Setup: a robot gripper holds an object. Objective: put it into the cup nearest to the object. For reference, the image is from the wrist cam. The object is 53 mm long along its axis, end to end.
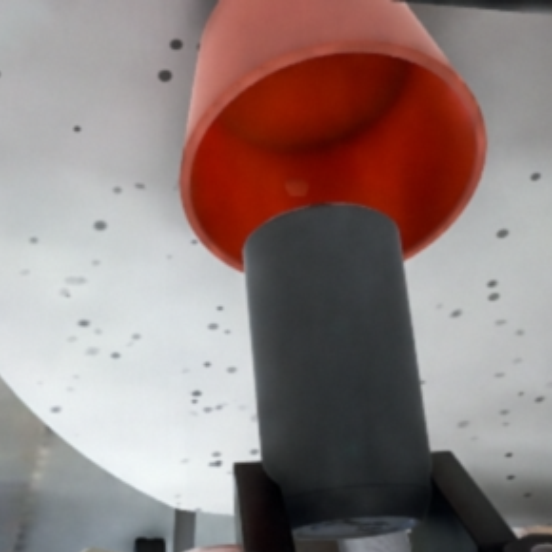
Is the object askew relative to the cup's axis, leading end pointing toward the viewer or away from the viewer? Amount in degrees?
19.2° toward
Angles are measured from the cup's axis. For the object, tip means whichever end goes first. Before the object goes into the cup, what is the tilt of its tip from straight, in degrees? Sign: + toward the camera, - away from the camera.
+19.2°
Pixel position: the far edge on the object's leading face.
(329, 264)
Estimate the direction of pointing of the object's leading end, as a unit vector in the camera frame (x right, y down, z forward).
[-0.07, -0.96, 0.28]
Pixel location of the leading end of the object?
(319, 234)
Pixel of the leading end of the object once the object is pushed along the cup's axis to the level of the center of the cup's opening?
(308, 184)
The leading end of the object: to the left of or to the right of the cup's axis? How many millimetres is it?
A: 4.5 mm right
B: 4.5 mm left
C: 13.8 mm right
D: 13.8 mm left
B
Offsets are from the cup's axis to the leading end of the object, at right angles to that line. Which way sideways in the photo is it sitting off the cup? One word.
left
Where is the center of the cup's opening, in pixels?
(332, 180)
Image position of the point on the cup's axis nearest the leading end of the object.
(344, 231)
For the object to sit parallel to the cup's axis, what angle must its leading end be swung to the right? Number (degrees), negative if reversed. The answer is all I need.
-5.1
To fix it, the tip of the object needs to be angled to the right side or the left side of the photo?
It needs to be angled to the left side.
